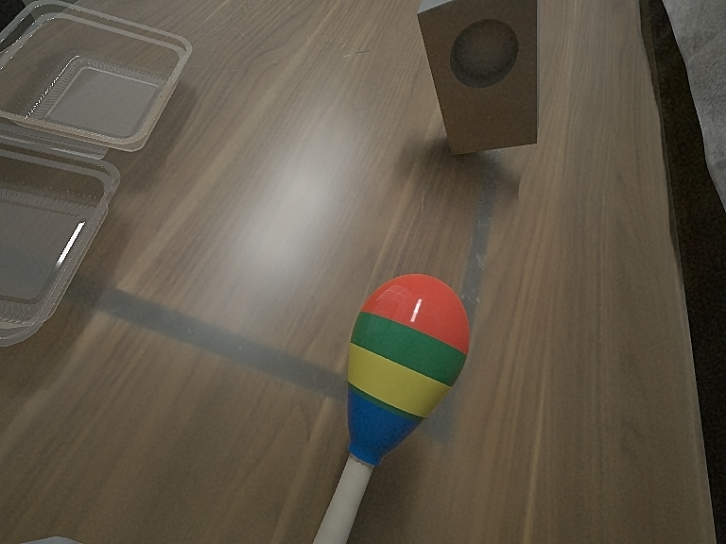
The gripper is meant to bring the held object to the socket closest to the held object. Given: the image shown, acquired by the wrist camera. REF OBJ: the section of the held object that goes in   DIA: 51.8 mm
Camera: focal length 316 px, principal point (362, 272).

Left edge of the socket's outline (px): (450, 53)
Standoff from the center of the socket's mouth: 218.9 mm
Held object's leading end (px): (432, 278)
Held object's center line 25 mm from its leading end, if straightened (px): (422, 321)
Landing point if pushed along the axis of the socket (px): (487, 51)
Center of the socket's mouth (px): (482, 56)
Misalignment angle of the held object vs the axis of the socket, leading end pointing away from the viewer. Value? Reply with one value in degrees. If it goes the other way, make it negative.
-12
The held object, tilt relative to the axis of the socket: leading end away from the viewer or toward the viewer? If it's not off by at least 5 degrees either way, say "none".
Toward
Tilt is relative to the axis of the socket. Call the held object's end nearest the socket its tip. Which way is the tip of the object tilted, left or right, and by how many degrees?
Right, 7 degrees
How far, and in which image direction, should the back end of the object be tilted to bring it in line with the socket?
7° to the right
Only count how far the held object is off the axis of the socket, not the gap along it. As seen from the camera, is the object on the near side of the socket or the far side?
near
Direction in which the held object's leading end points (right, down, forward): [0.40, -0.89, 0.21]
